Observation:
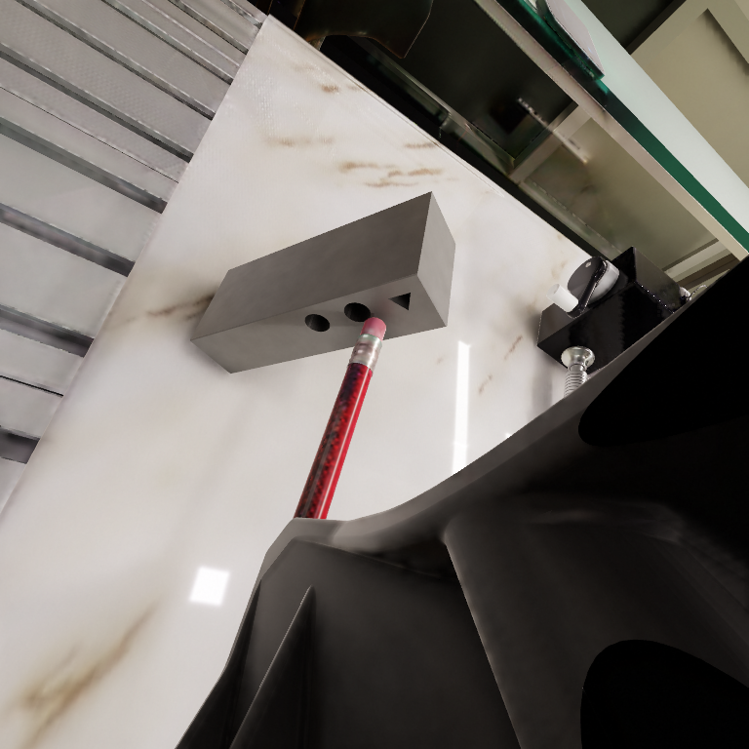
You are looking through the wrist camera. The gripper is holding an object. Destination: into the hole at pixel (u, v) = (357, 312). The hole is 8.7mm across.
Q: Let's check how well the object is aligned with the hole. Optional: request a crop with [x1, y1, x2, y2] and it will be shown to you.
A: [290, 250, 420, 380]
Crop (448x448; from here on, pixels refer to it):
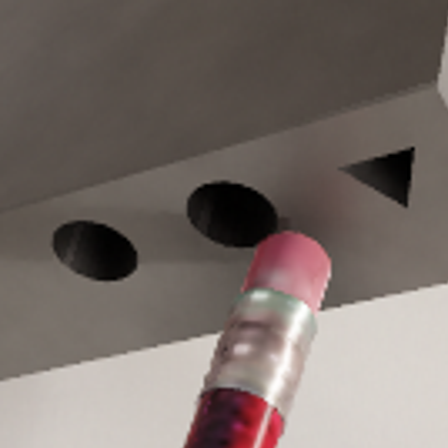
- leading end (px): (295, 253)
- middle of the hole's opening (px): (232, 215)
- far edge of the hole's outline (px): (225, 245)
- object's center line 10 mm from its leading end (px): (268, 334)
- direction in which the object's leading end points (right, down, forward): [0.25, -0.79, 0.57]
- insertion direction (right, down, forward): [0.18, -0.81, 0.56]
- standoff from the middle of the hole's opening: 2.3 mm
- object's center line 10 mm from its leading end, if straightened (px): (276, 337)
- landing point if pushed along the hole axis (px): (300, 235)
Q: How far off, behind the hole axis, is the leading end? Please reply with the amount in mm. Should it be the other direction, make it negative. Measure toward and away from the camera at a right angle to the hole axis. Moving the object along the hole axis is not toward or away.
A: 0.4
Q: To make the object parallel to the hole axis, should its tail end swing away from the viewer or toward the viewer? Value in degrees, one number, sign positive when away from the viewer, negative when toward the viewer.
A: 0
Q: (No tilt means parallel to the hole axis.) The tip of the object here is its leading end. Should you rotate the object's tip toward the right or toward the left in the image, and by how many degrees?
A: Toward the left, 4°
